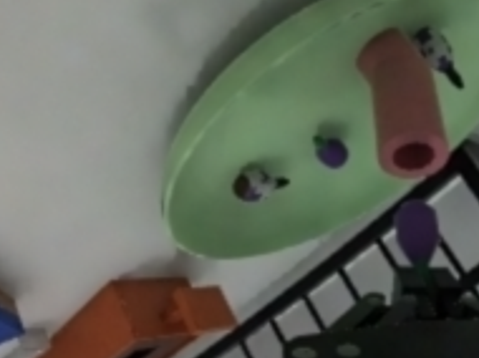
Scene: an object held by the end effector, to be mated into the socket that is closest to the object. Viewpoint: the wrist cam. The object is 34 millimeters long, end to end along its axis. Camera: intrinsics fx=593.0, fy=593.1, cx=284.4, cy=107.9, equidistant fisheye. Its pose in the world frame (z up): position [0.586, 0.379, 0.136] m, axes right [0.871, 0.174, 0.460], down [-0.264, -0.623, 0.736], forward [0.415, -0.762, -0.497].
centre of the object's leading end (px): x=414, y=208
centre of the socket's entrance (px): x=413, y=156
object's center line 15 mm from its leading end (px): x=418, y=244
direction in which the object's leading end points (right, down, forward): [0.04, -0.71, 0.70]
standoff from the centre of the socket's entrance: 28.0 mm
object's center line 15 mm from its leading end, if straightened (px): x=419, y=244
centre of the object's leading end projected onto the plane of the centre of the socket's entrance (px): x=407, y=148
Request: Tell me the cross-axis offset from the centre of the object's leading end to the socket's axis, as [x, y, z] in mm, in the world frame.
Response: [3.4, -4.0, 2.4]
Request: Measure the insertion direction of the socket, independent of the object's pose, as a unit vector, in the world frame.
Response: [0.51, -0.09, -0.86]
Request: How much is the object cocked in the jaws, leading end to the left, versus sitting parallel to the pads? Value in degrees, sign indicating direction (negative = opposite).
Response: 0
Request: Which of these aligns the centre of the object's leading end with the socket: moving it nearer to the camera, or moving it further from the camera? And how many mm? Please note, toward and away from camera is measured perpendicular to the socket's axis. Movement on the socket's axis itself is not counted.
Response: 5.4 mm further
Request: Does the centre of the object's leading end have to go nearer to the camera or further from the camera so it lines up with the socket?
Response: further
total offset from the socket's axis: 5.8 mm
